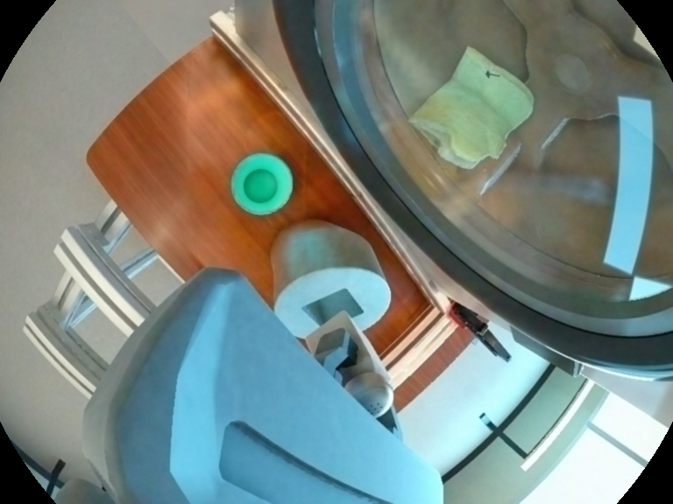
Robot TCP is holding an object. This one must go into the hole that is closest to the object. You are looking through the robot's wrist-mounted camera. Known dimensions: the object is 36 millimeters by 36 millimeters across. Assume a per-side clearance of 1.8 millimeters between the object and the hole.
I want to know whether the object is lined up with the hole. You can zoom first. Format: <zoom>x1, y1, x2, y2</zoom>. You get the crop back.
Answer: <zoom>190, 220, 460, 490</zoom>
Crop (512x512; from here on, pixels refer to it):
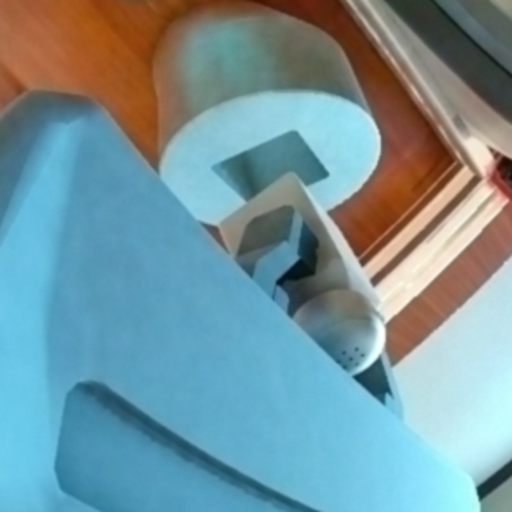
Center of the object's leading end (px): [279, 227]
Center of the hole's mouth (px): [272, 172]
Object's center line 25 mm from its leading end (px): [296, 260]
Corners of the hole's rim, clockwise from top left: [208, 167], [295, 128], [331, 176], [253, 208]
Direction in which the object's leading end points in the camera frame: [-0.23, -0.16, 0.96]
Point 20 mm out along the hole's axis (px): [280, 211]
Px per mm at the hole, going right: 2.4
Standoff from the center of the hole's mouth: 27 mm
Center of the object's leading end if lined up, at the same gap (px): [284, 226]
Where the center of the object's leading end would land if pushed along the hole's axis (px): [268, 173]

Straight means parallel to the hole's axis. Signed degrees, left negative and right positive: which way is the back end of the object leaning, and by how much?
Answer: +8°

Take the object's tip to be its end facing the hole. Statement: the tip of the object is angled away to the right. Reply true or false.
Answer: false

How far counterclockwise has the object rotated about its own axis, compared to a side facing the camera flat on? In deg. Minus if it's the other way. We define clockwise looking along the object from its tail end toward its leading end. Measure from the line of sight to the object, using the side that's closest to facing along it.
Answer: 11

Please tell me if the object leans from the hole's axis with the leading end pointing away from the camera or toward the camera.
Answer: Away

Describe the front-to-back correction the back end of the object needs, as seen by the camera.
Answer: Leaning away from the camera
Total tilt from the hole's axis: 30 degrees
